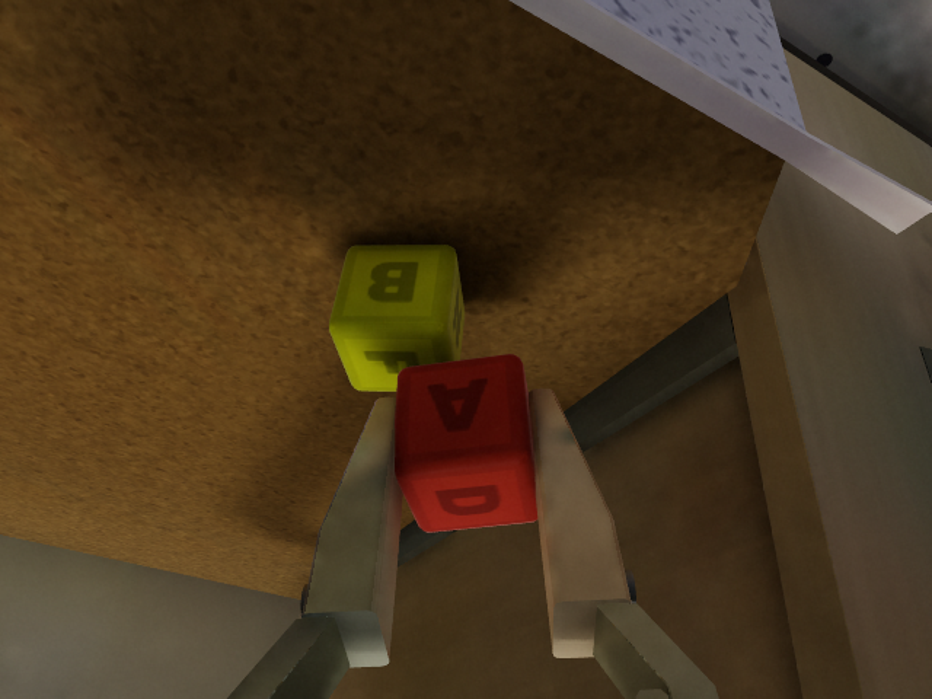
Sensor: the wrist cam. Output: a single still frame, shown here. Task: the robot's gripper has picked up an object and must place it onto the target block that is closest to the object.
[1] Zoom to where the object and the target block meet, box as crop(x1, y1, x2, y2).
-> crop(230, 269, 660, 699)
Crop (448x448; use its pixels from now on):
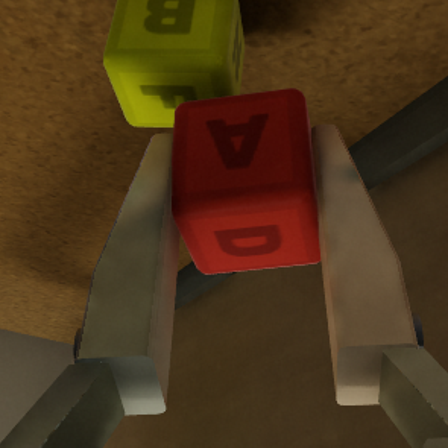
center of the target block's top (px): (171, 99)
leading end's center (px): (248, 129)
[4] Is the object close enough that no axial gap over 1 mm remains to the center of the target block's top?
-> no
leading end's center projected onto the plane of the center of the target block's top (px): (250, 103)
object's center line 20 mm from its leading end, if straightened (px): (242, 195)
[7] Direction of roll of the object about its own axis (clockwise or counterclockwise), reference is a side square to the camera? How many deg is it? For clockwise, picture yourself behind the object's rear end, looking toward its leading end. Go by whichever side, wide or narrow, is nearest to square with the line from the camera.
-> counterclockwise, 9 degrees
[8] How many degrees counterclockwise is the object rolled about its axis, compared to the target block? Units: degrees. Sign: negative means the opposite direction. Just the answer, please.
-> 5
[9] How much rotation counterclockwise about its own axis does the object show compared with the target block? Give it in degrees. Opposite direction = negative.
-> 5
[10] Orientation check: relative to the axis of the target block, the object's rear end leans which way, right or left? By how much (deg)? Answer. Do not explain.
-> right, 5 degrees
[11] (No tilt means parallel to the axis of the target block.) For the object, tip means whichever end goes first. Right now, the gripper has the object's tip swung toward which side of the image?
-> Left
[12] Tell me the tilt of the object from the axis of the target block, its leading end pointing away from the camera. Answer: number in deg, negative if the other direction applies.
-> 6
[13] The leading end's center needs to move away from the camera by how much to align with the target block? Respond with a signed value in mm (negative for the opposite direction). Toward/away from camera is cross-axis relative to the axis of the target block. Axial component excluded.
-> 3.1
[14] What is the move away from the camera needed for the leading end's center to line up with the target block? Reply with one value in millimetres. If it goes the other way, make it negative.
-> 3.1
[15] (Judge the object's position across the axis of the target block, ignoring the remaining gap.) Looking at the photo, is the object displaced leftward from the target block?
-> No
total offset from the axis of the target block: 22.5 mm
